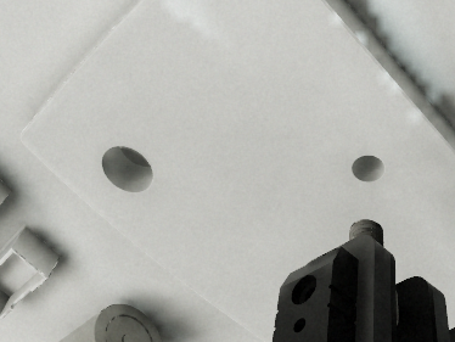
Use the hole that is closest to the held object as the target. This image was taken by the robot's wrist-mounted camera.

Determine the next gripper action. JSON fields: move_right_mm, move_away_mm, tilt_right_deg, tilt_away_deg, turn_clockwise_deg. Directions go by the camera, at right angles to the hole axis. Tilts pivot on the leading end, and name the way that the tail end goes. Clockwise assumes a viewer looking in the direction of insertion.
{"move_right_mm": 0.2, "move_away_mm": 0.0, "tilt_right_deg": -1, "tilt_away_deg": -2, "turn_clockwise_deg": 0}
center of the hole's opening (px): [368, 169]
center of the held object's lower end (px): [366, 230]
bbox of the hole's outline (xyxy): [352, 155, 384, 181]
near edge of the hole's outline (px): [368, 155]
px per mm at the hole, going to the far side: 2.9
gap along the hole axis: 25.5 mm
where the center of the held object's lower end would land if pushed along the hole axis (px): [367, 169]
